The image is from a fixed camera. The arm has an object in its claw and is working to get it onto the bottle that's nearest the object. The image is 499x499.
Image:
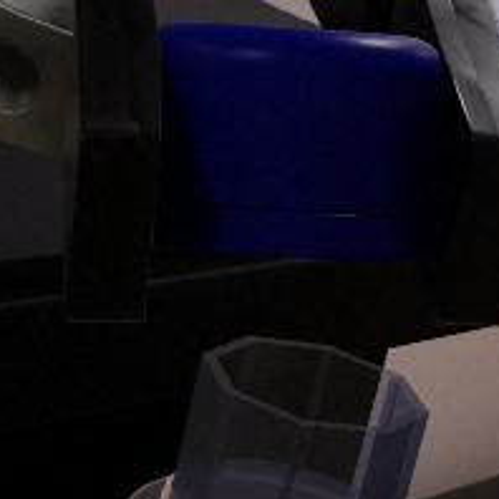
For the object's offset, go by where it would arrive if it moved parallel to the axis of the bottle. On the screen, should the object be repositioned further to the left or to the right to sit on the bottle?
It should be repositioned further to the right.
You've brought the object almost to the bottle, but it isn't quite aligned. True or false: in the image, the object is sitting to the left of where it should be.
True
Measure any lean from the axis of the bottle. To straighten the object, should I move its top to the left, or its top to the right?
Top to the right
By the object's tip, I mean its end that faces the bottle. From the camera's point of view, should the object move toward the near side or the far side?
Toward the far side.
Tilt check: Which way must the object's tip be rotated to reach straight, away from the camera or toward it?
The tip must be rotated 12.4° away from the camera.
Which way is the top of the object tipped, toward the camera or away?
away
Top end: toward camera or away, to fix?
toward
